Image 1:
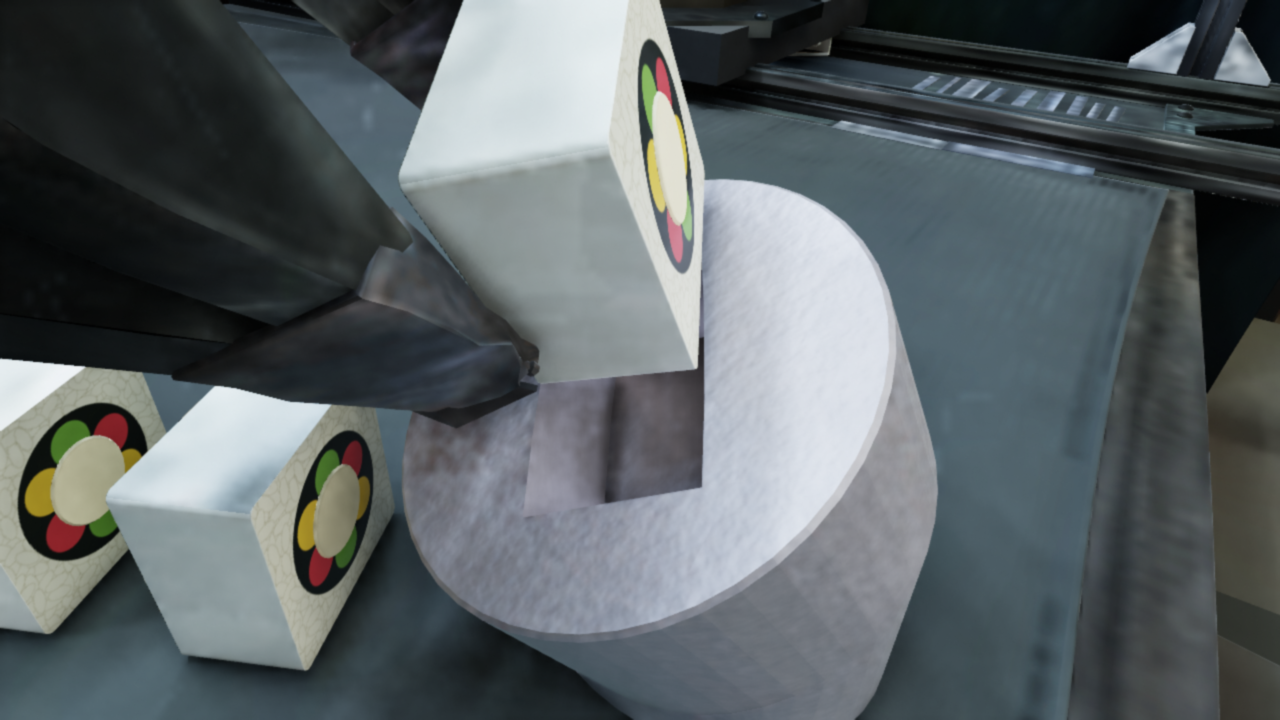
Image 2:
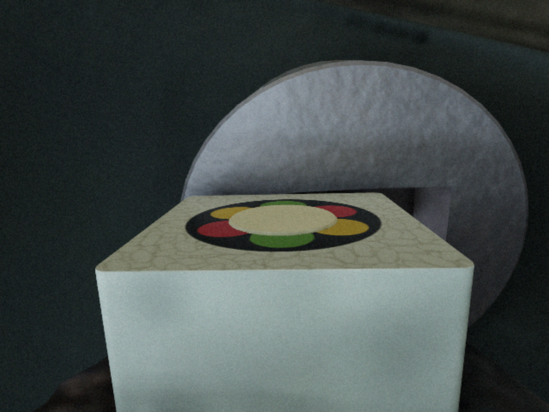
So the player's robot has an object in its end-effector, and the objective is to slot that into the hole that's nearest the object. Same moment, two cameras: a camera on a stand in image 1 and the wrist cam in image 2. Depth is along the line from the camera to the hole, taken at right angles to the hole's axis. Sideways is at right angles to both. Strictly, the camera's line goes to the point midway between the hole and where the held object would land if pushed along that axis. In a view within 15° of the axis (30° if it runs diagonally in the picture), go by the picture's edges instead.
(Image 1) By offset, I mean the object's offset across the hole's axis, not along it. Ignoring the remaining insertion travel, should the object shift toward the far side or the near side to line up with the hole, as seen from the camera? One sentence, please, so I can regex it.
It should shift toward the near side.
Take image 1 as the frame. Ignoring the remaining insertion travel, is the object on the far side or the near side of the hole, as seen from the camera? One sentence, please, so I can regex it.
It is on the far side.
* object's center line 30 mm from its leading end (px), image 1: (554, 98)
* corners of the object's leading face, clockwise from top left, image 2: (188, 195), (380, 192), (376, 292), (196, 293)
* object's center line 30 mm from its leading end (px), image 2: (283, 326)
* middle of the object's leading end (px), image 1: (629, 270)
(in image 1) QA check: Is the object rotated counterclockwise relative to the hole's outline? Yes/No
No
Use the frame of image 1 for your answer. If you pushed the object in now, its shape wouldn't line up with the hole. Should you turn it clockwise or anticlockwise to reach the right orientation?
Turn it anticlockwise.
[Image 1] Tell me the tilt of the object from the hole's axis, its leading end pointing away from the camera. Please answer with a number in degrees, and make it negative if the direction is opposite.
6
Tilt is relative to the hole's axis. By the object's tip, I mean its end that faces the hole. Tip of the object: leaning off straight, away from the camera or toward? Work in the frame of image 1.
Away
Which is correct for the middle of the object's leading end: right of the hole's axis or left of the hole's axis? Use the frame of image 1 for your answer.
right
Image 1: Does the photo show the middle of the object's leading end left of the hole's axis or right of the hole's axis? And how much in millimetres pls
right, 9 mm
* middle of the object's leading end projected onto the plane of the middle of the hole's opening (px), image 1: (643, 291)
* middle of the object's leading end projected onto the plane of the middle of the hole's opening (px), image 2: (285, 234)
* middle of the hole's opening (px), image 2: (346, 245)
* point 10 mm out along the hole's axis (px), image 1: (585, 325)
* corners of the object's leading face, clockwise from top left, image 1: (576, 190), (704, 169), (697, 373), (541, 388)
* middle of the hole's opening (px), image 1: (618, 367)
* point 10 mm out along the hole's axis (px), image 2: (353, 270)
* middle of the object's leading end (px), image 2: (284, 245)
